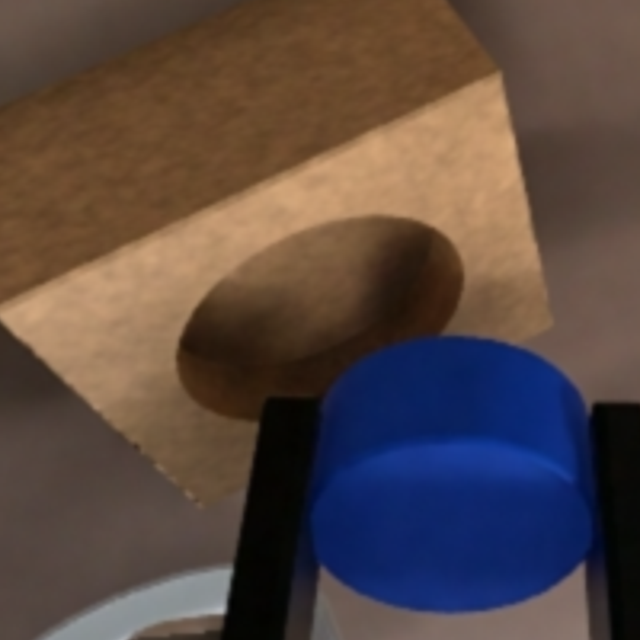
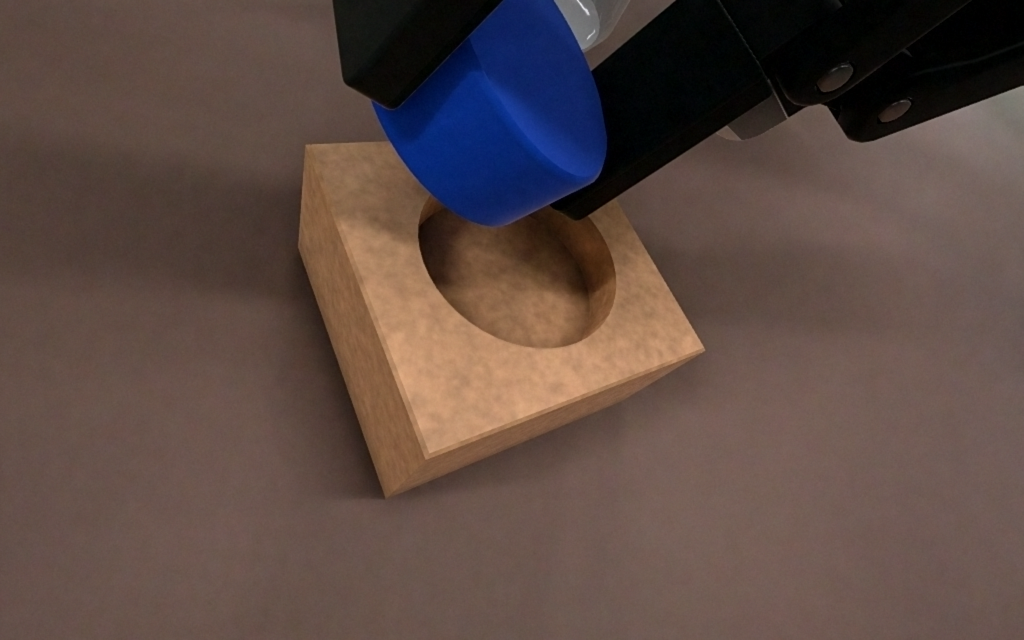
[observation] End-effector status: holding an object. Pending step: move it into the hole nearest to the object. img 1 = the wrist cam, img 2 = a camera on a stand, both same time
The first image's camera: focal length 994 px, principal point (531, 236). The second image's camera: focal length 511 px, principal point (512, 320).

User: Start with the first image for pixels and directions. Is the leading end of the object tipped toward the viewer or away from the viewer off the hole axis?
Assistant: away
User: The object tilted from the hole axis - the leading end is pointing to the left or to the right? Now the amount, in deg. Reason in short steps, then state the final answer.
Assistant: Leading end at (455, 432)
10 mm back along its center line: (453, 491)
If it were straight, that would be at (486, 491)
The difference has a component of 29.5 px to the left
At about 7.56 px/mm, that's 29.5 / 7.56 = 3.9 mm
Its back end leans asin(3.9 / 10) = 23° that way, so its leading end points to the right
Answer: 23 degrees right
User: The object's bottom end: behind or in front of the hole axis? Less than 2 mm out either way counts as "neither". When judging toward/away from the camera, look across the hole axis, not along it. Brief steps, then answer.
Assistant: The first image: leading end at (455, 432), hole at (329, 325)
The second image: leading end at (460, 117), hole at (523, 251)
Let g be the gap along the axis, d the offset away from the first image's camera, and s the offset to the right in the first image
s ≈ 8.5 mm
In the first image it looks 21.3 mm out along the axis: 0.81 g + 0.58 d - 0.02 s = 21.3
In the second image it looks -21.2 mm across the axis (right is positive): -0.81 d - 0.58 s = -21.2
Solving: g = 12.1 mm, d = 20.1 mm
Answer: behind
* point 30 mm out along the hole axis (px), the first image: (421, 519)
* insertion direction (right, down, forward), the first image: [-0.46, -0.68, 0.57]
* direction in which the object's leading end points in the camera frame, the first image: [-0.03, -0.62, 0.78]
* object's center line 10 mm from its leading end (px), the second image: (506, 85)
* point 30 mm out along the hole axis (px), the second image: (612, 123)
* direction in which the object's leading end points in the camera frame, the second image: [-0.76, 0.26, 0.59]
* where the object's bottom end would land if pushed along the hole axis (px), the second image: (440, 168)
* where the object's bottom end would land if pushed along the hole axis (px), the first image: (420, 368)
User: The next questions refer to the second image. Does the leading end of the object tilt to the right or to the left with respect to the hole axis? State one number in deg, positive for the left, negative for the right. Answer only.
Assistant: 27
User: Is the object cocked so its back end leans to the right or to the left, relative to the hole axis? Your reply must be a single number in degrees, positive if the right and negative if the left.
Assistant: 27
